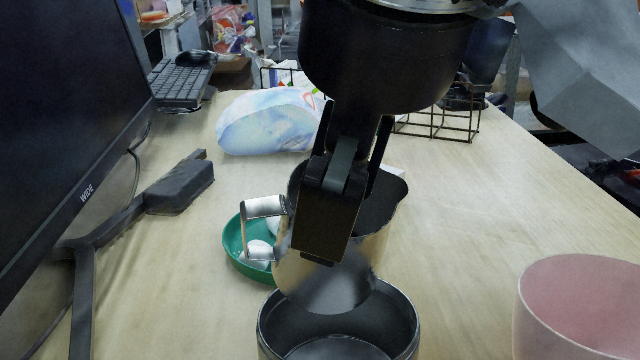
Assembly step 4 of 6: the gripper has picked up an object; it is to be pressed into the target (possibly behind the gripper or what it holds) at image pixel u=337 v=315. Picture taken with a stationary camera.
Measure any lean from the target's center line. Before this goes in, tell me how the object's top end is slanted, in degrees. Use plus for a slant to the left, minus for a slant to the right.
-8°
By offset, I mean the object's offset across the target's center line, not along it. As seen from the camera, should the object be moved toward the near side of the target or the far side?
near
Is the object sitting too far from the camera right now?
Yes
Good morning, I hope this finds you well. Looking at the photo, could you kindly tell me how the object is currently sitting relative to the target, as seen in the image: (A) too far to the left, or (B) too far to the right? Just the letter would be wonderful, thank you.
A
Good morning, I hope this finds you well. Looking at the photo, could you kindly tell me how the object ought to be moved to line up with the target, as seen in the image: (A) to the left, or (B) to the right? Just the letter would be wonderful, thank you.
B
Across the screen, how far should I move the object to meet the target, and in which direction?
8.8 mm to the right
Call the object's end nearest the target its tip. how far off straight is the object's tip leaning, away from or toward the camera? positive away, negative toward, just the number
+25°
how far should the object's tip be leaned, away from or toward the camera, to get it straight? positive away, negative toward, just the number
-25°
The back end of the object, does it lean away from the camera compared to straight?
No
